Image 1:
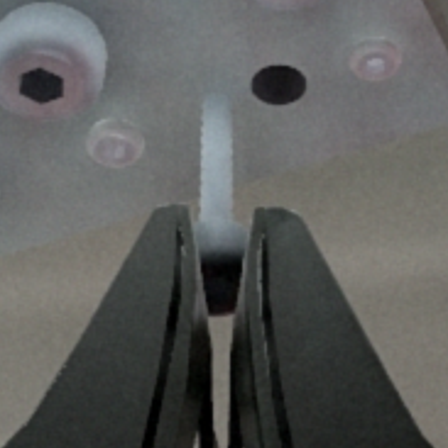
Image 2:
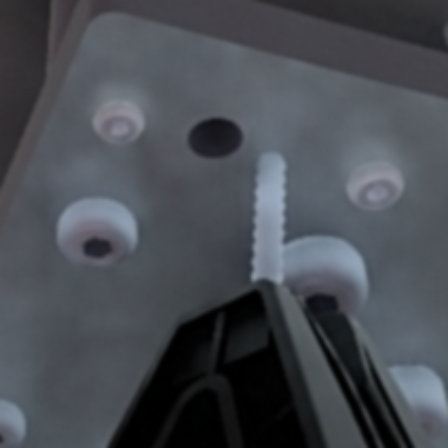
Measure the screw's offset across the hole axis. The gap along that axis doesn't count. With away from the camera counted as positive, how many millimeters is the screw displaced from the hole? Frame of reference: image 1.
2.2 mm
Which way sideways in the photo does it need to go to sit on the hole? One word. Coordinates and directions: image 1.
right
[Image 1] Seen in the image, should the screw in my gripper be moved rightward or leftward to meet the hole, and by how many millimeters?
Rightward, 6.9 mm
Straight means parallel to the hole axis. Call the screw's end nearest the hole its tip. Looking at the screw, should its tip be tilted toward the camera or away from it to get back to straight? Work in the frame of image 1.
toward
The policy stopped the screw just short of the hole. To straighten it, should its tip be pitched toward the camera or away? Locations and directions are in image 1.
Its tip should be pitched toward the camera.
